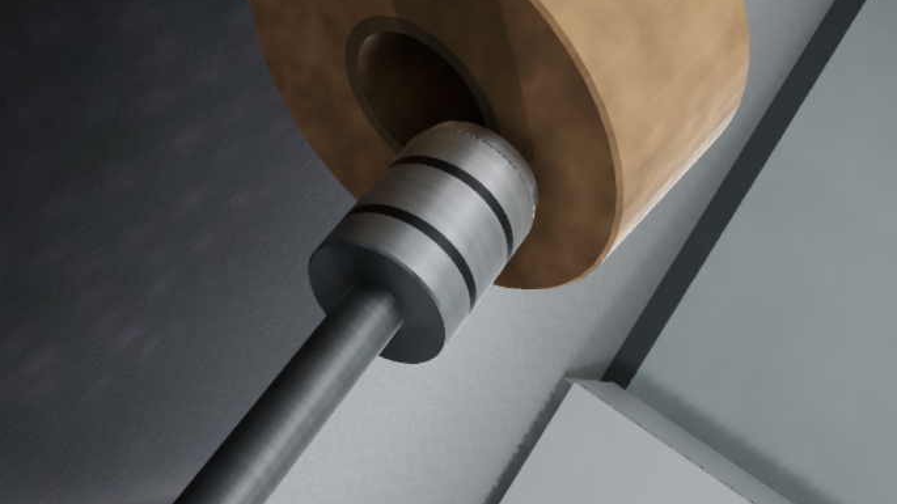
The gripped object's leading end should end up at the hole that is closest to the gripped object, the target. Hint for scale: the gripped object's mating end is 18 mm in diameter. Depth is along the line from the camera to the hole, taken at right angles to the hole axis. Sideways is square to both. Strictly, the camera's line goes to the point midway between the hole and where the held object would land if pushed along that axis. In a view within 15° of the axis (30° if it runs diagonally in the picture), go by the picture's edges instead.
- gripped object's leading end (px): (479, 174)
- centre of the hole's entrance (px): (420, 103)
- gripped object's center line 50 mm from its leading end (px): (235, 484)
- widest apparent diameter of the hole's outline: 167 px
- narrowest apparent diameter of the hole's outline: 91 px
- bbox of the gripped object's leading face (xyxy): [419, 117, 541, 228]
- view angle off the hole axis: 57°
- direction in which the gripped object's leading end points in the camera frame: [0.45, -0.58, 0.68]
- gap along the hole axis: 3 mm
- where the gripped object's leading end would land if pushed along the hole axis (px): (492, 161)
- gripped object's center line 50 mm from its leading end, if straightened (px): (172, 458)
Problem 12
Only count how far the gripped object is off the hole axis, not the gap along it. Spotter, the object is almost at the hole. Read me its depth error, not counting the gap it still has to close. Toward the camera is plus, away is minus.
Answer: +3 mm
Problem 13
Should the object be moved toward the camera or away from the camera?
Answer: away from the camera
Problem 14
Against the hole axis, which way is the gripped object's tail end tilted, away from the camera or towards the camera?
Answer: towards
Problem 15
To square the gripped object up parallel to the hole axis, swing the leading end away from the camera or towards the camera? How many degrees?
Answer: towards, 8°
